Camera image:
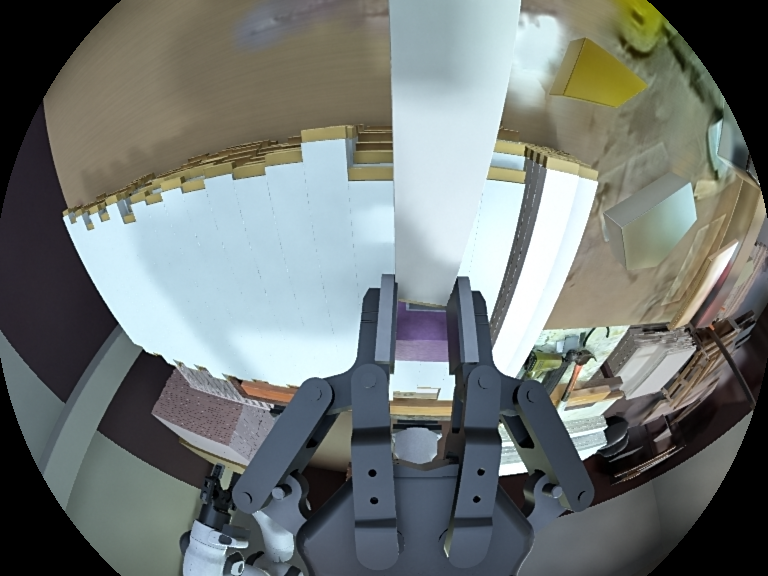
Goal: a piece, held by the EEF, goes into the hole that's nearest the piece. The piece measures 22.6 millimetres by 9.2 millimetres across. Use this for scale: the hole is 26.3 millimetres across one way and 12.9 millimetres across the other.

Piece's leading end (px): (421, 300)
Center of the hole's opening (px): (433, 299)
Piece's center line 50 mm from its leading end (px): (433, 221)
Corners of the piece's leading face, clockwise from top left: (397, 292), (445, 299), (444, 308), (395, 301)
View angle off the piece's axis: 29°
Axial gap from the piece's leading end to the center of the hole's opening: 21.9 mm
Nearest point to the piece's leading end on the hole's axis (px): (438, 277)
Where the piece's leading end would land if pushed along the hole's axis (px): (418, 320)

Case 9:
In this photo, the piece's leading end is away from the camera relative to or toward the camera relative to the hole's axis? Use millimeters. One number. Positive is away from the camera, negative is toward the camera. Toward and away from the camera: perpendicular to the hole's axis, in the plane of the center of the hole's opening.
-13.9

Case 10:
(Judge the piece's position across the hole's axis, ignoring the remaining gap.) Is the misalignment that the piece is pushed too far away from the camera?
No

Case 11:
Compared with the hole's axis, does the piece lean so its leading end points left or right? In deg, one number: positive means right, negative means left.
0

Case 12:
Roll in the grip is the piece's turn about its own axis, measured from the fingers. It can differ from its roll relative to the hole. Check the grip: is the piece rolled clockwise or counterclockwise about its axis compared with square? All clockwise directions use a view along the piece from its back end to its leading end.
Clockwise

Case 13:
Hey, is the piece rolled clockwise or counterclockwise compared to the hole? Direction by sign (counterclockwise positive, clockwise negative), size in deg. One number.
-8

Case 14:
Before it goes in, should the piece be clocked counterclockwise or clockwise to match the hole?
counterclockwise

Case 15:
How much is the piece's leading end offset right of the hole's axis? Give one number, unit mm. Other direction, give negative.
-5.8

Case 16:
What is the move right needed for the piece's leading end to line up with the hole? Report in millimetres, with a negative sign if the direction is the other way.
5.8

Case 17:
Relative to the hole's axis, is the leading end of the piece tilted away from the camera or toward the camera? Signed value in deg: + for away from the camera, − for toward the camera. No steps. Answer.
0
